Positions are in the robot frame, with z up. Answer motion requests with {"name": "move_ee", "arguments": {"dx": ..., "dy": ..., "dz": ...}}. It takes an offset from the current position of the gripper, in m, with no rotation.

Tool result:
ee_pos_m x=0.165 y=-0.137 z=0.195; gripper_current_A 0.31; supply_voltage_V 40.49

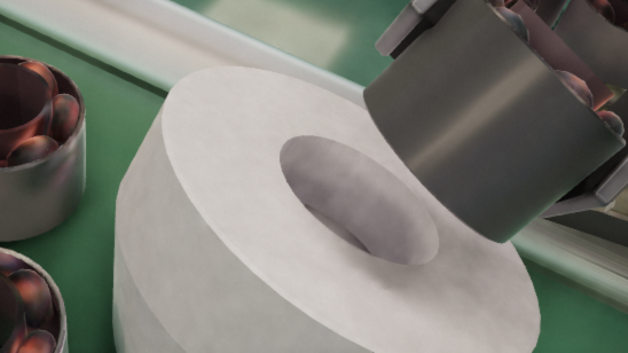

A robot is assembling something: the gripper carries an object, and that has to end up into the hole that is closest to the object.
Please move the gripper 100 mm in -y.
{"name": "move_ee", "arguments": {"dx": 0.000, "dy": -0.100, "dz": 0.000}}
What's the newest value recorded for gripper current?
0.31 A
